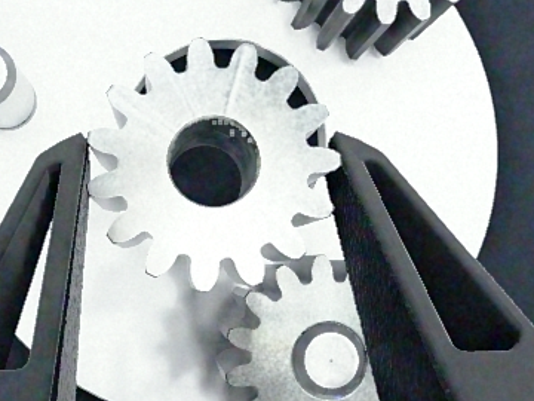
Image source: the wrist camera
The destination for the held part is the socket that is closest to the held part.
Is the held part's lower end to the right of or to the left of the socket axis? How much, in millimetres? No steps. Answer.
Left, 6.6 mm
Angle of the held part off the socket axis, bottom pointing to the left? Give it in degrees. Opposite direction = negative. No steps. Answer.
0
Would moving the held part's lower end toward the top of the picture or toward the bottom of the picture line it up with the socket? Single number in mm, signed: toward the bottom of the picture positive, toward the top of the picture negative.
-14.2
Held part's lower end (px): (204, 182)
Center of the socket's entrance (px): (224, 137)
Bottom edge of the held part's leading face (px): (204, 287)
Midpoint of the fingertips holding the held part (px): (209, 146)
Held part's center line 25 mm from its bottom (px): (213, 162)
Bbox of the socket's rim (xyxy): [123, 38, 326, 239]
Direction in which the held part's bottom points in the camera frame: [-0.05, 0.12, 0.99]
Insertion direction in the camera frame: [-0.05, 0.11, 0.99]
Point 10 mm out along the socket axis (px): (228, 129)
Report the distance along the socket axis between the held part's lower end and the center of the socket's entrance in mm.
Unclear from nearly end-on: roughly 21 to 38 mm. A look from the side would help.
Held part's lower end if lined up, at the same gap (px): (236, 113)
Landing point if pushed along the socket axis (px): (197, 195)
